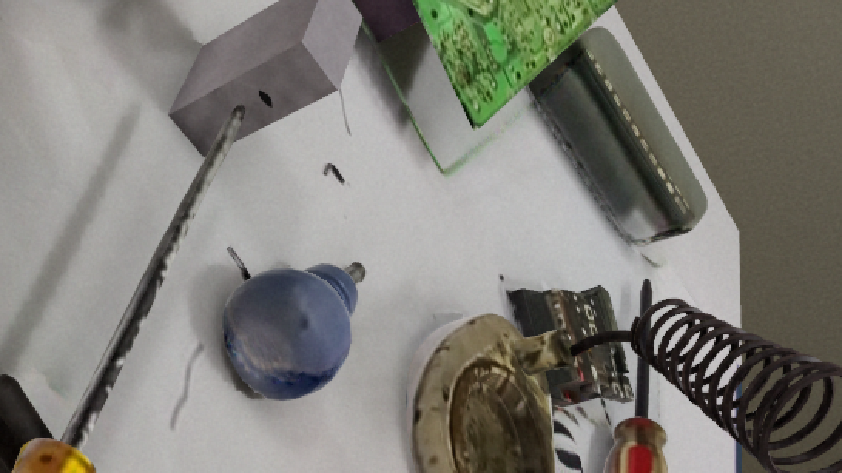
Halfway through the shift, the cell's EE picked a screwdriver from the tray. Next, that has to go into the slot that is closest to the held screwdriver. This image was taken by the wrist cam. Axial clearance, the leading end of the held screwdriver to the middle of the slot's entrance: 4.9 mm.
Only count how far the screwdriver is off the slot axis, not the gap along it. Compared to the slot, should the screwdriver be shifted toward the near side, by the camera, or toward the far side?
Toward the near side, 1.9 mm.
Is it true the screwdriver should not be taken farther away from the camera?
Yes
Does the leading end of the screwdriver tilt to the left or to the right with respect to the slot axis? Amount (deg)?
Right, 3°
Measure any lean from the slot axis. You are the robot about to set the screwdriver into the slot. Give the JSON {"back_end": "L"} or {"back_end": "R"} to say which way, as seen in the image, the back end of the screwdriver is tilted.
{"back_end": "L"}
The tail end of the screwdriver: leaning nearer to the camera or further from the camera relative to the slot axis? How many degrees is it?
Further, 2°
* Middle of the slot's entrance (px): [266, 98]
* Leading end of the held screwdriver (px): [242, 106]
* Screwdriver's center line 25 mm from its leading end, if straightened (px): [219, 159]
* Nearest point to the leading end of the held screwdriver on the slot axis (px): [262, 108]
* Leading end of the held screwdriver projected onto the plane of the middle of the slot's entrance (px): [246, 96]
